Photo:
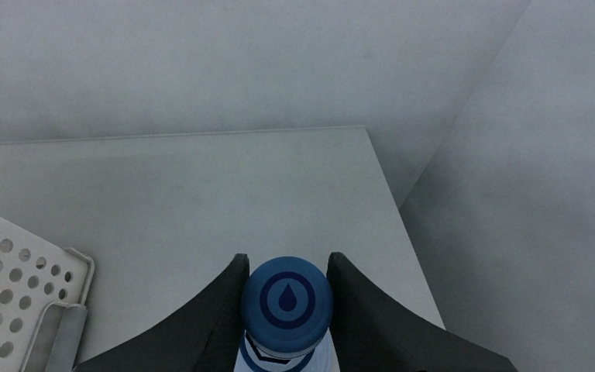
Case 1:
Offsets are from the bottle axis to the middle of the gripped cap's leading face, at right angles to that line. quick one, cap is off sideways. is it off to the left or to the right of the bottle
to the right
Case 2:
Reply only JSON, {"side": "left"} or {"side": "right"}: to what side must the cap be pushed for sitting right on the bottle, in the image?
{"side": "left"}
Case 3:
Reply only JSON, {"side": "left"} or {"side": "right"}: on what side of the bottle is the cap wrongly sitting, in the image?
{"side": "right"}
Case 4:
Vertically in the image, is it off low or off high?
High
